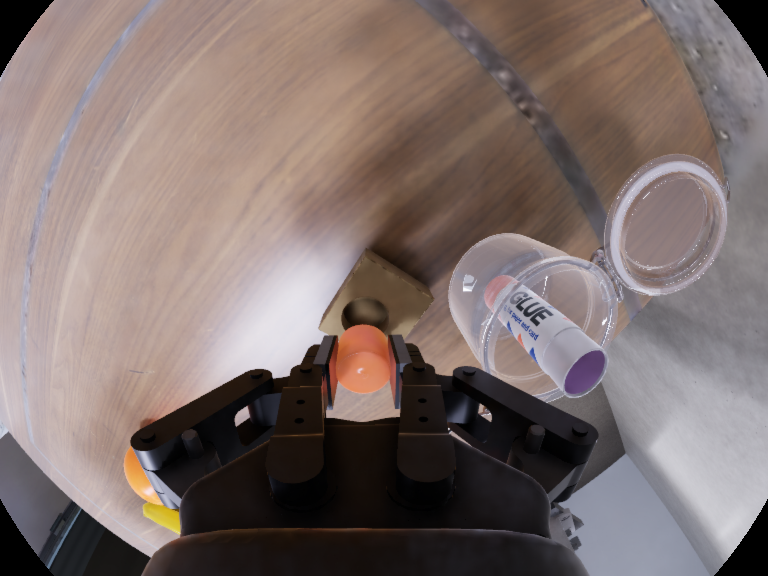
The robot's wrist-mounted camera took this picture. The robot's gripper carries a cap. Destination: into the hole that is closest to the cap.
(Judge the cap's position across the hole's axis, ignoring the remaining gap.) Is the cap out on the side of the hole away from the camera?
Yes

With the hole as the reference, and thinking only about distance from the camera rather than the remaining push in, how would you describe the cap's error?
Further from the camera than the target

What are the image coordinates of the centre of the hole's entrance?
[365, 319]

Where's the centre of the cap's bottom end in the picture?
[363, 346]

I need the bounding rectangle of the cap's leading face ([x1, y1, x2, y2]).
[338, 324, 388, 366]

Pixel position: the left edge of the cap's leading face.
[338, 345]

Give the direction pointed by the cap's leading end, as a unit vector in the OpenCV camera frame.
[-0.06, -0.35, 0.93]

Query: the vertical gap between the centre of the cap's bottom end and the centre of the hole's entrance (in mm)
18 mm

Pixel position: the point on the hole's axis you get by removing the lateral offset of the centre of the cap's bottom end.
[364, 333]

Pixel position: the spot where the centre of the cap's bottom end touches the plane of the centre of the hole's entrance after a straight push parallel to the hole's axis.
[363, 331]
